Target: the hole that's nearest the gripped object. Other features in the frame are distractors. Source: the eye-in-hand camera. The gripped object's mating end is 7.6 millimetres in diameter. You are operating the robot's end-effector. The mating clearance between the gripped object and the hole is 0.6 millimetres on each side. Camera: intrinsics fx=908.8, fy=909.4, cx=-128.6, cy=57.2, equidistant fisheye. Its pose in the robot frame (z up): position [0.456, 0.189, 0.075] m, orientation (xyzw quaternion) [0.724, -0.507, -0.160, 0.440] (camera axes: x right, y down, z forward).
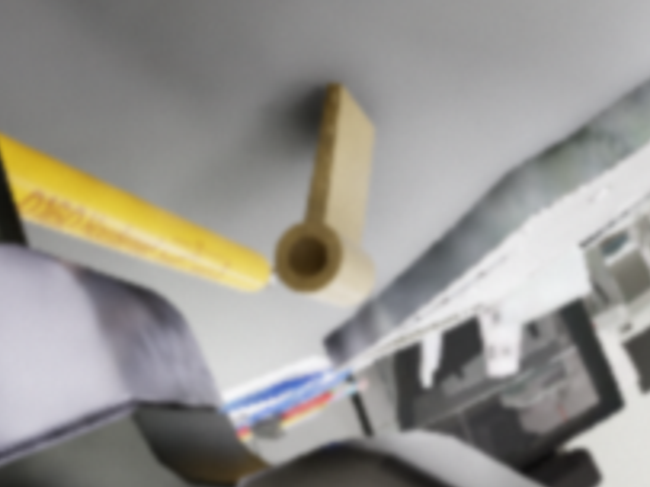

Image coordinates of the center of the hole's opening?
(307, 256)
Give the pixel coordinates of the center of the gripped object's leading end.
(268, 278)
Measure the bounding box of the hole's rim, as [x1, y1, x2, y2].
[288, 235, 327, 277]
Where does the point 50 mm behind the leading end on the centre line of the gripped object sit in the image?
(176, 243)
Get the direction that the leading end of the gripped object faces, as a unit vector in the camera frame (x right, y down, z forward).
[0.65, 0.31, 0.69]
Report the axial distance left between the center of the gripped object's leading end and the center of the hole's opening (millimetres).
8.3 mm
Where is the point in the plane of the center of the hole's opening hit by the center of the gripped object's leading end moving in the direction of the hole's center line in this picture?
(279, 282)
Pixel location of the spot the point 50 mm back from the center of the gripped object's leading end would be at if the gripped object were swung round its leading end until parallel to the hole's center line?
(174, 245)
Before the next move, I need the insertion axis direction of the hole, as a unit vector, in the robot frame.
[-0.36, -0.93, 0.00]
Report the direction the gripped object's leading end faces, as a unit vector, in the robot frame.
[-0.37, -0.93, 0.00]
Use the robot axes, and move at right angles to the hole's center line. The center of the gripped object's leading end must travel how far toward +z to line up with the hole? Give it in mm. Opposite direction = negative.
-2.1
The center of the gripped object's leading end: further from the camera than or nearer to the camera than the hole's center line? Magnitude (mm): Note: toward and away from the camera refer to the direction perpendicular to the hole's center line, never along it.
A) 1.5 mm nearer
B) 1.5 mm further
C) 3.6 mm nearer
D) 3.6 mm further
D
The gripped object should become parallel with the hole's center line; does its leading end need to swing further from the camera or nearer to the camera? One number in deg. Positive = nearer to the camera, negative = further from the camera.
0
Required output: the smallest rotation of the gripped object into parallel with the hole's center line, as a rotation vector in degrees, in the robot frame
[0, 0, 0]
